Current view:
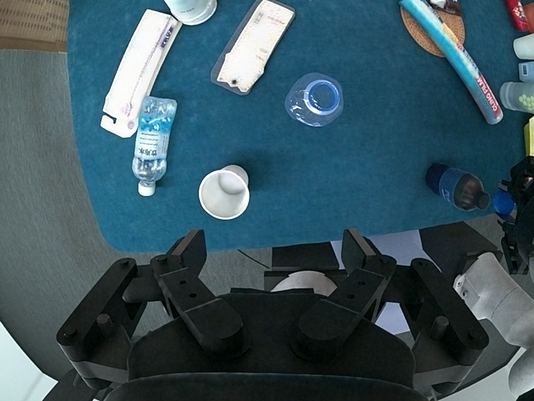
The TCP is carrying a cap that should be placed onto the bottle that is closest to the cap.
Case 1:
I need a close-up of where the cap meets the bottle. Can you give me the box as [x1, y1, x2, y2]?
[434, 120, 534, 220]
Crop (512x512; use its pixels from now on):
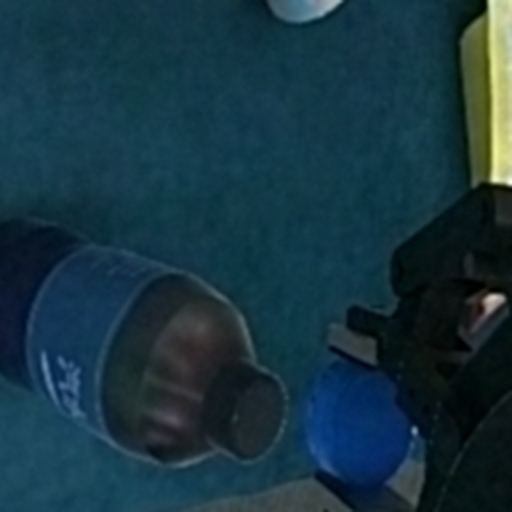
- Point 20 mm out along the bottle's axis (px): (304, 445)
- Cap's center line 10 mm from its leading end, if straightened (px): (377, 428)
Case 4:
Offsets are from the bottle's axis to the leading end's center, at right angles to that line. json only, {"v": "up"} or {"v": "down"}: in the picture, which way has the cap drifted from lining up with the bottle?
{"v": "up"}
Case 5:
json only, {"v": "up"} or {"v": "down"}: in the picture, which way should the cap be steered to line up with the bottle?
{"v": "down"}
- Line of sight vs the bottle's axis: 52°
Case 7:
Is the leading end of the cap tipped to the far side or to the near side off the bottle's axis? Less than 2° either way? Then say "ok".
Far side
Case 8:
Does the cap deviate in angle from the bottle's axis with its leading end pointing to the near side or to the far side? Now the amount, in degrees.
Far side, 26°
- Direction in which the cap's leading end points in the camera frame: [0.45, -0.22, 0.86]
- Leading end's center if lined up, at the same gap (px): (340, 466)
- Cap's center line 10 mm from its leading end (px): (368, 423)
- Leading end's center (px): (353, 415)
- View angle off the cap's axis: 31°
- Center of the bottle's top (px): (261, 420)
